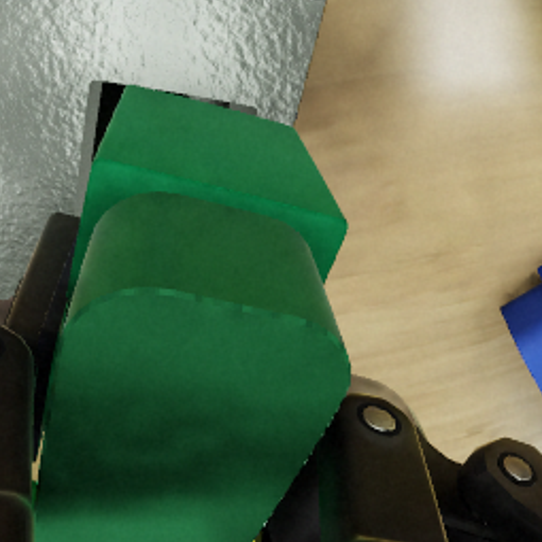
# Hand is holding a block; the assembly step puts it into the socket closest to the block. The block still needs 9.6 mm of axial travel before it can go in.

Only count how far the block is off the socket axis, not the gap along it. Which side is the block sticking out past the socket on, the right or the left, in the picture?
right
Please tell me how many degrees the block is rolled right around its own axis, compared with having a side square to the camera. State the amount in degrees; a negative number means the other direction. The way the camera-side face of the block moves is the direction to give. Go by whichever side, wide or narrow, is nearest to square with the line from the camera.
11
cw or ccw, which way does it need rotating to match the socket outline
ccw
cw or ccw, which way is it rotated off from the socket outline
cw
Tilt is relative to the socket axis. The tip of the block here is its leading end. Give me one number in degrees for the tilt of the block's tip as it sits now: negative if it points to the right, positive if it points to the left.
-2°
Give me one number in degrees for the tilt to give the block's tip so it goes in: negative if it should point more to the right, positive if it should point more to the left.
+2°
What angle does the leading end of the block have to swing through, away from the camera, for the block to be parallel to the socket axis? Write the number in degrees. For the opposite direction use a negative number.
-1
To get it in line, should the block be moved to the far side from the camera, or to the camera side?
To the far side from the camera, 1.6 mm.
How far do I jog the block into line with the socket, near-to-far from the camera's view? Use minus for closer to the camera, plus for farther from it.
+1.6 mm
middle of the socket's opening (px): (148, 238)
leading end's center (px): (169, 255)
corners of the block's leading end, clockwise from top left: (126, 82), (297, 127), (201, 385), (68, 357)
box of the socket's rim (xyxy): [61, 79, 258, 361]
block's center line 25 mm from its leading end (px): (164, 334)
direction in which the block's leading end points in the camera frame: [0.01, -0.49, 0.87]
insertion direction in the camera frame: [-0.03, -0.51, 0.86]
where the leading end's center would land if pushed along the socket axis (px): (168, 232)
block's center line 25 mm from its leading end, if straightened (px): (170, 336)
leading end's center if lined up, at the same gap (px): (147, 262)
